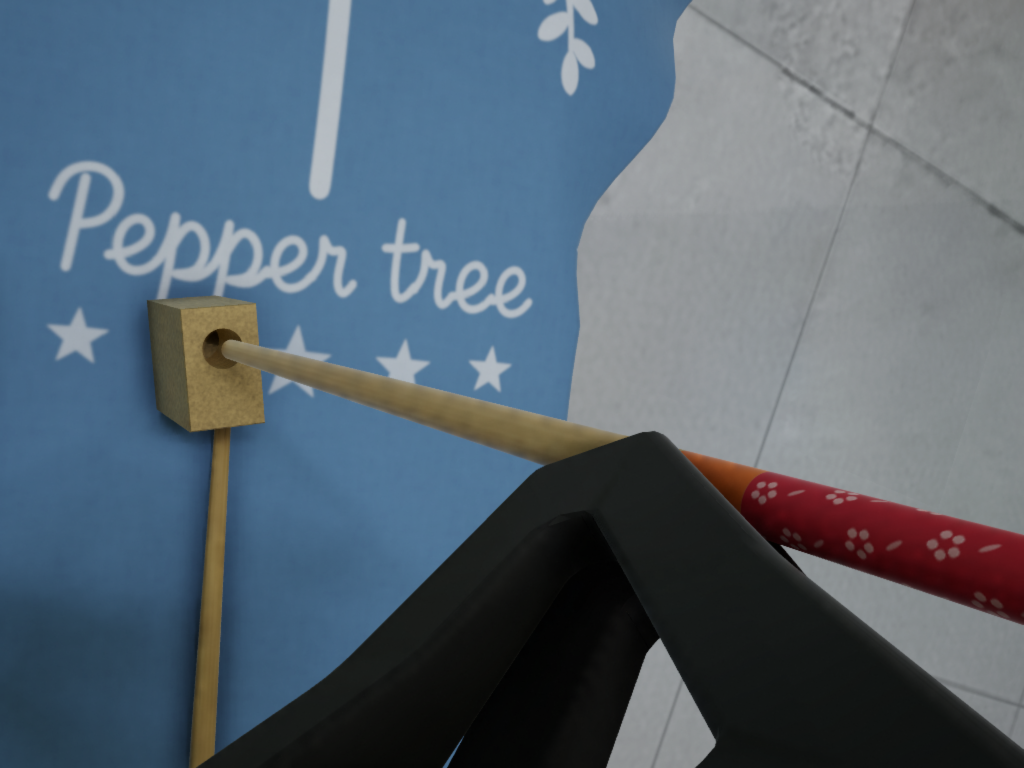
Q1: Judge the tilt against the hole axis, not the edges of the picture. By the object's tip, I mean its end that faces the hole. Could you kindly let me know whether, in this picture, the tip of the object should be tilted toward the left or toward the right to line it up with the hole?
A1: The tip should be tilted toward the right.
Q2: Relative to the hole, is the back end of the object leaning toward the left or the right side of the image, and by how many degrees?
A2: Toward the right side, 2 degrees
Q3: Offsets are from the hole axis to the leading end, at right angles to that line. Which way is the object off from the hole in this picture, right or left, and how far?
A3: Left, 1.7 mm
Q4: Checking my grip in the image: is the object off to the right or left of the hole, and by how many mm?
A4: Left, 1.7 mm
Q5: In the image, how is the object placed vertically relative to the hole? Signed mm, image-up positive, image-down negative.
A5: +1.2 mm
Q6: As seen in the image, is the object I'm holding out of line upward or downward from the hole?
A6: upward
